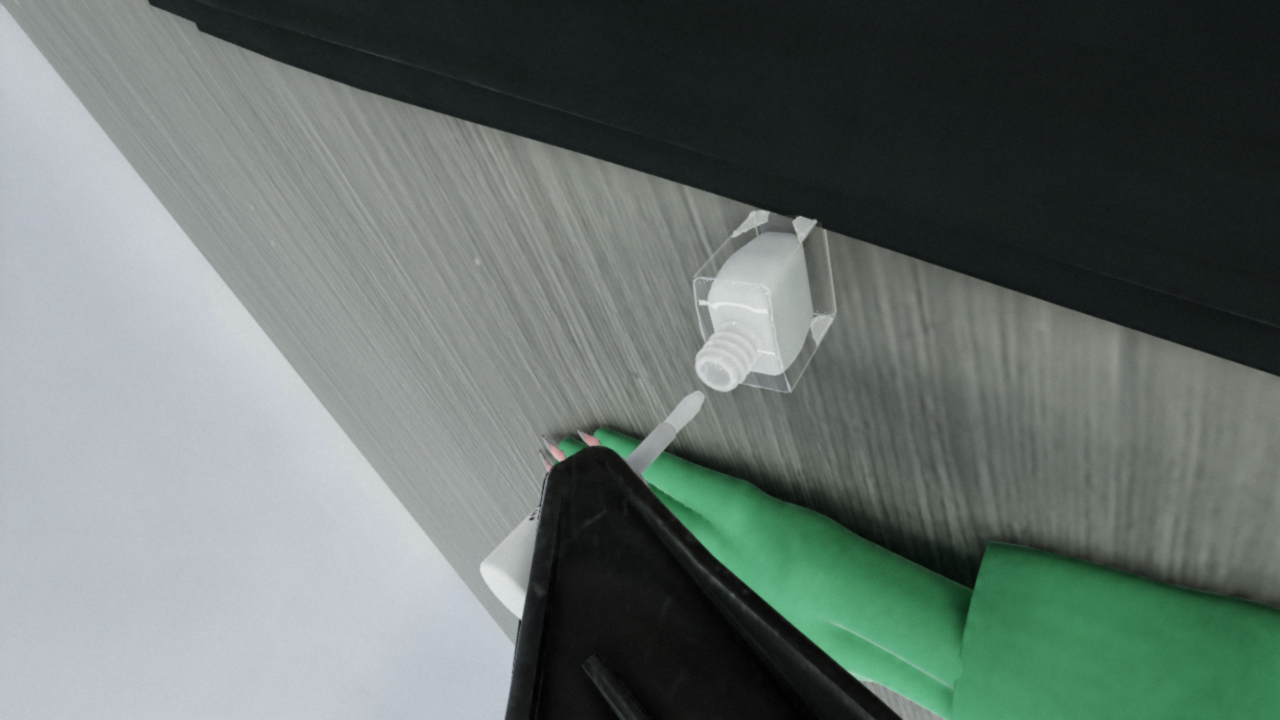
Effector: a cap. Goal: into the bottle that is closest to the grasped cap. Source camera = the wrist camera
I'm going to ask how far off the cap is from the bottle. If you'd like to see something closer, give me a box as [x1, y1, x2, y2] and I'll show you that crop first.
[600, 340, 760, 500]
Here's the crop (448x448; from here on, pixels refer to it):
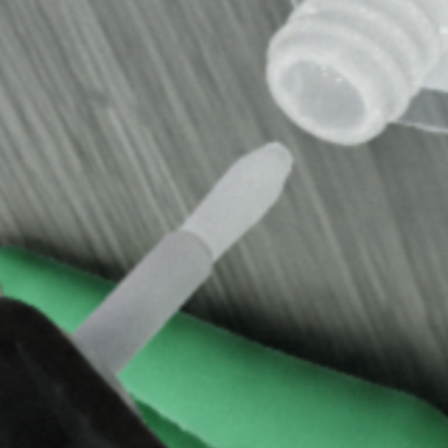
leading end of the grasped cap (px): (281, 154)
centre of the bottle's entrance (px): (321, 98)
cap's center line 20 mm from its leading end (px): (123, 324)
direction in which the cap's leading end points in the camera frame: [0.61, -0.58, 0.54]
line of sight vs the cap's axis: 55.6 degrees
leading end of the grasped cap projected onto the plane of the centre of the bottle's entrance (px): (321, 99)
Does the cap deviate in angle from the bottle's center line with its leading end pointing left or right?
right
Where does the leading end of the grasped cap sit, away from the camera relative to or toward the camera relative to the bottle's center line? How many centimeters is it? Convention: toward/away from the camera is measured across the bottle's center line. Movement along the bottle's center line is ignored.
away, 0.02 cm
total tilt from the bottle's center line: 5.6 degrees
